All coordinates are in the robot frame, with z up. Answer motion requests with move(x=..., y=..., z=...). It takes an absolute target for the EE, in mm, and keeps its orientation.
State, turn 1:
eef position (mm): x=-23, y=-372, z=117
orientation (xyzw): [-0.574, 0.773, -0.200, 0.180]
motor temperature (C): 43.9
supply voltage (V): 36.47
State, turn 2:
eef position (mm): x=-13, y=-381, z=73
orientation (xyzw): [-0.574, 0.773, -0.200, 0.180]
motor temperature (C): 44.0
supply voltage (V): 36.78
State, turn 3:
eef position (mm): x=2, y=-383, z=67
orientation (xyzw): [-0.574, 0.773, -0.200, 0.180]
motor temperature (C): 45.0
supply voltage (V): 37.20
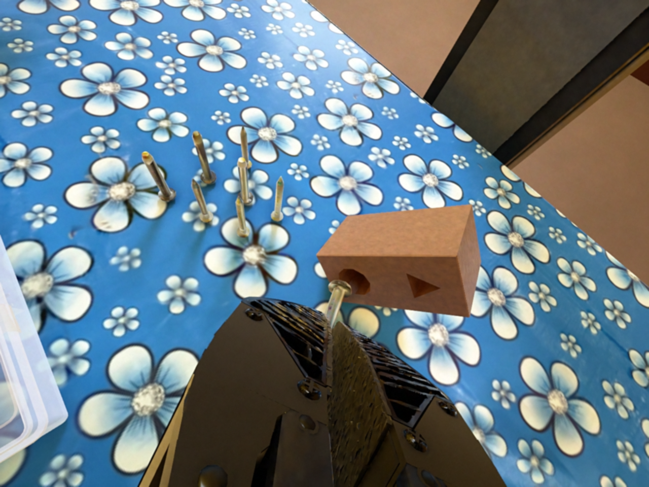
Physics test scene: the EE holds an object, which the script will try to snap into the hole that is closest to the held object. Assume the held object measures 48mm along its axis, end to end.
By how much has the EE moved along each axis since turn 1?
x=25, y=-11, z=-50
